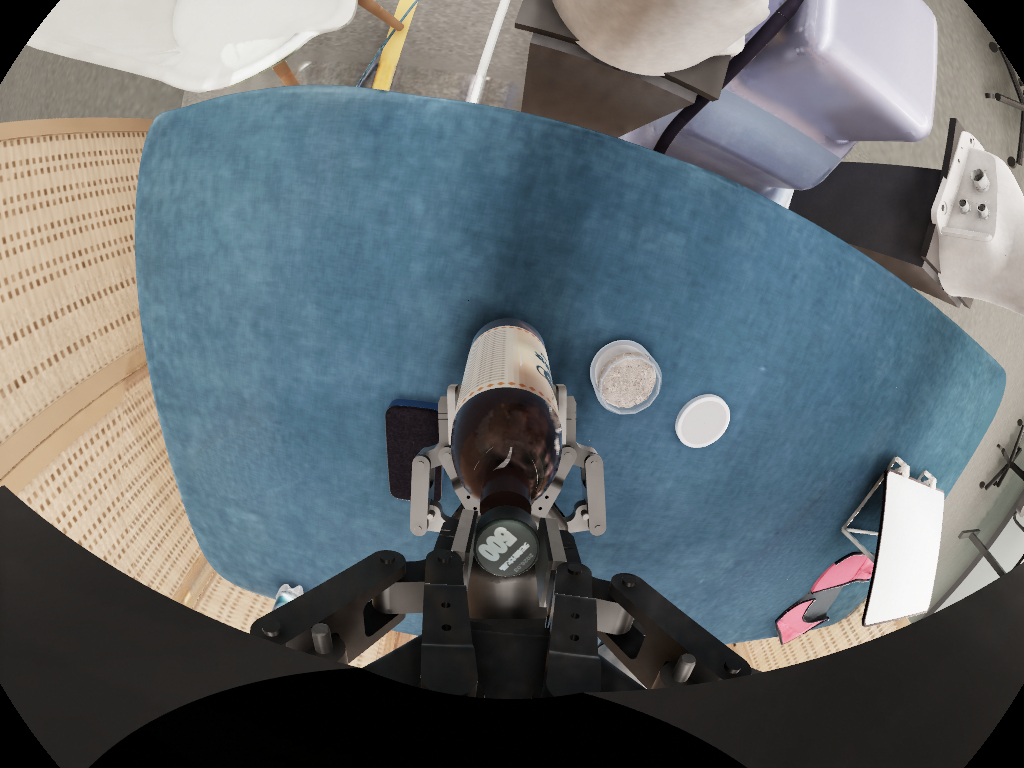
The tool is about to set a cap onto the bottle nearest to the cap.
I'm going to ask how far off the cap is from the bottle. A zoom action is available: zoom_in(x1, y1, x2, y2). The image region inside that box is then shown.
zoom_in(460, 480, 590, 610)
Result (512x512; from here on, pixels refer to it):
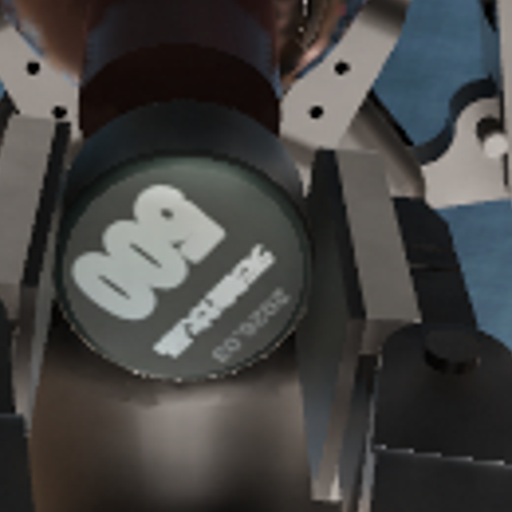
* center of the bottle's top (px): (179, 119)
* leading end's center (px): (183, 211)
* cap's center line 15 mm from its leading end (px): (183, 270)
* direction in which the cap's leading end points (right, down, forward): [-0.01, -0.08, 1.00]
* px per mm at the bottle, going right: 8.5
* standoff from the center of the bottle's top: 10.7 mm
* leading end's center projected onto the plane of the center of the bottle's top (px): (184, 146)
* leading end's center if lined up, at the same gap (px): (178, 184)

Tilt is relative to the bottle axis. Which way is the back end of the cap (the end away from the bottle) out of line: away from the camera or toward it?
Toward it

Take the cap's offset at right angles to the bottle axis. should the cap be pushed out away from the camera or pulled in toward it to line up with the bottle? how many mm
pulled in toward the camera, 4.5 mm
